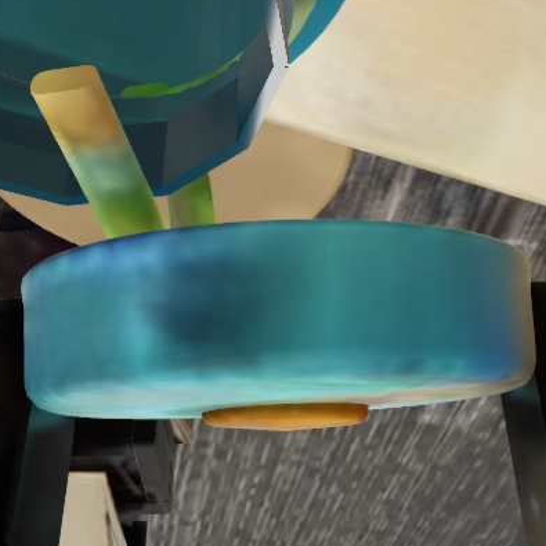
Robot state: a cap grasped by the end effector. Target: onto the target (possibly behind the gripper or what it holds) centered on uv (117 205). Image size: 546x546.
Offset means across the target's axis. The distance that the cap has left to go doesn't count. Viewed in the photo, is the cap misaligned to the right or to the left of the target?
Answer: Right
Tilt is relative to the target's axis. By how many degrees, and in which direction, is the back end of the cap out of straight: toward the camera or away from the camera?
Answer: 27°, away from the camera
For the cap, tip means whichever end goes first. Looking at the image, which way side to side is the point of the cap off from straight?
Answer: Left
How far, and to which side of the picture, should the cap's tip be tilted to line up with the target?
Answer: 5° to the right
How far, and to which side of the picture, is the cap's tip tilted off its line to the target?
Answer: 5° to the left
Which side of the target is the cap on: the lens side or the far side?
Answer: the lens side
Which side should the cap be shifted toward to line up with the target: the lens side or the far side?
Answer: the far side
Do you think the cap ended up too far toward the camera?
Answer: Yes
